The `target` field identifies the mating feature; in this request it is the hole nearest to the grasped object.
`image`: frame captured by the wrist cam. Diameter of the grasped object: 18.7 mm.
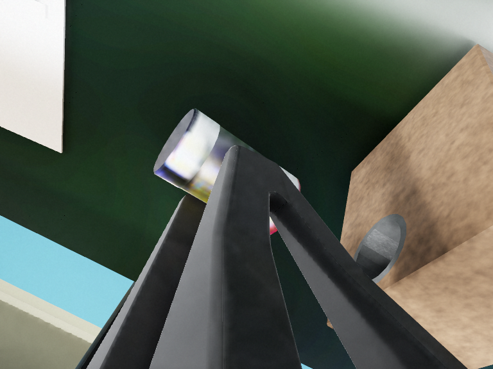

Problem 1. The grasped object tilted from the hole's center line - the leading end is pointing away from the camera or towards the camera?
away
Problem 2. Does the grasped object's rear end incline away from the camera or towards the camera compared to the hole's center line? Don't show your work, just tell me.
towards
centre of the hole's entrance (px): [376, 250]
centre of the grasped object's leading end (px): [278, 206]
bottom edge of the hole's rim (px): [358, 280]
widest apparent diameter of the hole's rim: 68 px
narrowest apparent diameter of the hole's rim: 32 px
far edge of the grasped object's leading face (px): [265, 198]
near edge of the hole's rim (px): [392, 259]
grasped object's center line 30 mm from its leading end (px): [186, 148]
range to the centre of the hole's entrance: 10.9 cm
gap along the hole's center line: 30.8 mm
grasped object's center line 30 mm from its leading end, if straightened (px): [183, 151]
